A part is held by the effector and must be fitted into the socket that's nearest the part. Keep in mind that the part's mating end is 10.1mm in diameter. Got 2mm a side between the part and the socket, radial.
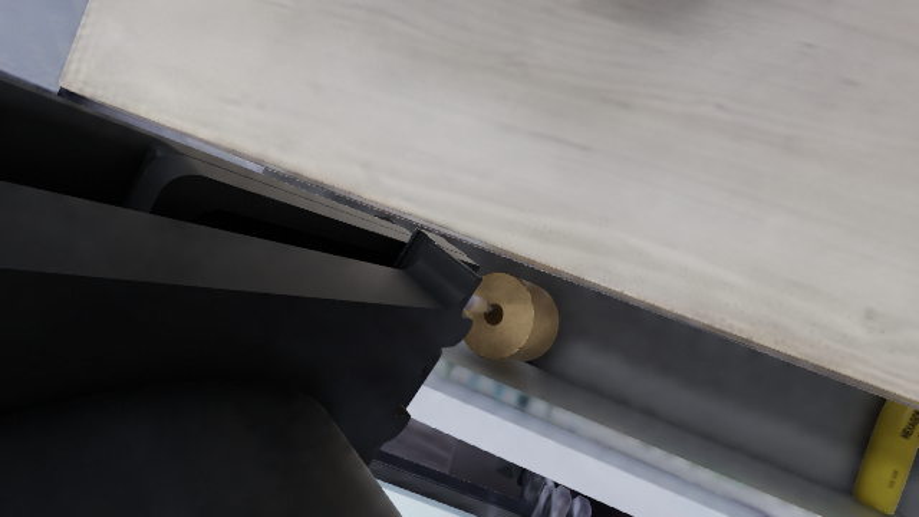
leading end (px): (491, 308)
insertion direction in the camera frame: [0.59, 0.24, 0.77]
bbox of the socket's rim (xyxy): [484, 303, 503, 325]
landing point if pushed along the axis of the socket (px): (492, 308)
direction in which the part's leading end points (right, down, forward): [0.58, 0.24, 0.78]
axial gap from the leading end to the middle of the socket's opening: 0 mm
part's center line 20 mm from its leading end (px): (474, 304)

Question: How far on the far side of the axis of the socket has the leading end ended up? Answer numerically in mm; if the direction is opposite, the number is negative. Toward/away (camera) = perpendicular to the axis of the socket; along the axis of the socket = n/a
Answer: 2

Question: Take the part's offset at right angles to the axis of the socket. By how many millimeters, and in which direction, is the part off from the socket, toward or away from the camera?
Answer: 2 mm away from the camera
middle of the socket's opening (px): (493, 314)
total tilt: 0 deg
